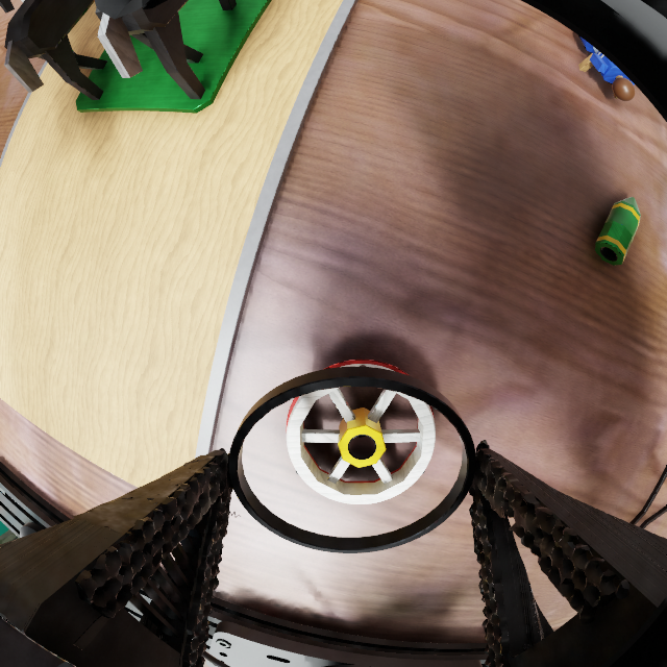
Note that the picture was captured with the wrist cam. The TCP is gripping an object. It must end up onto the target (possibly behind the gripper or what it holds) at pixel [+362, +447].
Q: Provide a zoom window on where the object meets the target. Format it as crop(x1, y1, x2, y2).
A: crop(210, 267, 610, 667)
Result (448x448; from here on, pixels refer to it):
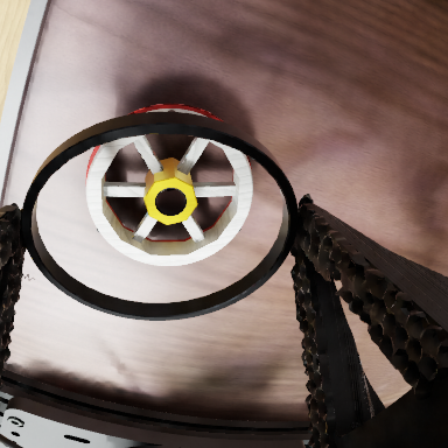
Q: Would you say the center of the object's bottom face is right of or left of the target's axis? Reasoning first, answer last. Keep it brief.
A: Leading end at [160, 231], target at [171, 202]
Gap along the axis ≈ 39.8 mm
Pushed straight on, it lands at [159, 178]
Its miss has a component of 10.6 px left
Scale that way ≈ 2.71 px/mm
Offset = 10.6 / 2.71 = 3.9 mm
Final answer: Left
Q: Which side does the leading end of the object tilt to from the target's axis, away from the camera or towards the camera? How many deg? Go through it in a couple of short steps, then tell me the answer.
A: If it were straight, the object would be seen about 29° from end-on
It's seen about 44° from end-on
Its tail end leans 44 - 29 = 15° away from the camera, so its leading end points towards the camera
Final answer: Towards, 15°
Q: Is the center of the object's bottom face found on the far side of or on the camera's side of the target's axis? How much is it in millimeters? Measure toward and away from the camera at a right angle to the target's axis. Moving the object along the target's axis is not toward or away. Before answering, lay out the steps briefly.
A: Leading end at [160, 231], target at [171, 202]
Gap along the axis ≈ 39.8 mm
Pushed straight on, it lands at [159, 178]
Its miss has a component of 24.3 px towards the camera
Scale that way ≈ 2.46 px/mm
Offset = 24.3 / 2.46 = 9.9 mm
Final answer: Camera's side, 9.9 mm
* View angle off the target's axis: 25°
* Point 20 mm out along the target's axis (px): [173, 227]
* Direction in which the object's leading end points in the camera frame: [0.03, -0.34, 0.94]
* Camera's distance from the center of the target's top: 14.3 cm
